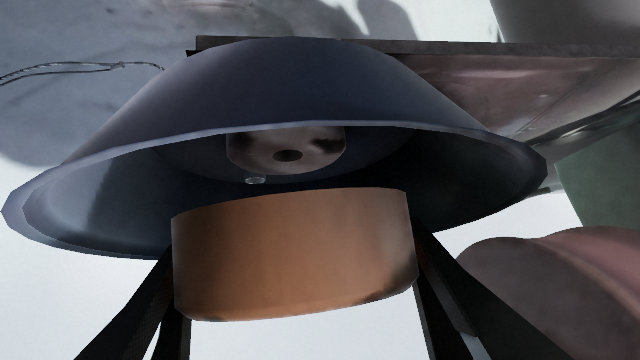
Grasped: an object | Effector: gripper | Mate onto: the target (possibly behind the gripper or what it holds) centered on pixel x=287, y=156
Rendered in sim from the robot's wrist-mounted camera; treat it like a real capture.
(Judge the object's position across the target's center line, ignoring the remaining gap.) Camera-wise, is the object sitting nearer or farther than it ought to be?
nearer
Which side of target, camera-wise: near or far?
Near.
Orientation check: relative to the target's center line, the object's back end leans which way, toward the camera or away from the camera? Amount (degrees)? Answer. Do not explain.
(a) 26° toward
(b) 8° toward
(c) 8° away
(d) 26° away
c
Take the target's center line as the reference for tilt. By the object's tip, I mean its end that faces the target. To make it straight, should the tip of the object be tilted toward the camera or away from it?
The tip should be tilted 8° away from the camera.
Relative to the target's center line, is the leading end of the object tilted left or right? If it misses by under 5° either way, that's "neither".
neither
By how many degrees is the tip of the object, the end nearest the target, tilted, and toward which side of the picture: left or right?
2° to the left
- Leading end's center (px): [292, 210]
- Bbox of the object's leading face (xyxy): [170, 187, 405, 226]
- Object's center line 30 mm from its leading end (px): [300, 286]
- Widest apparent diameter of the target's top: 115 px
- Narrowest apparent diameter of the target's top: 46 px
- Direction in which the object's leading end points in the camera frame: [-0.12, -0.97, 0.19]
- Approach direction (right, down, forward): [-0.10, -0.94, 0.32]
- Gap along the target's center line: 27.5 mm
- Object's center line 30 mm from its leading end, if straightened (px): [298, 286]
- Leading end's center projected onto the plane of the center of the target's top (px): [287, 149]
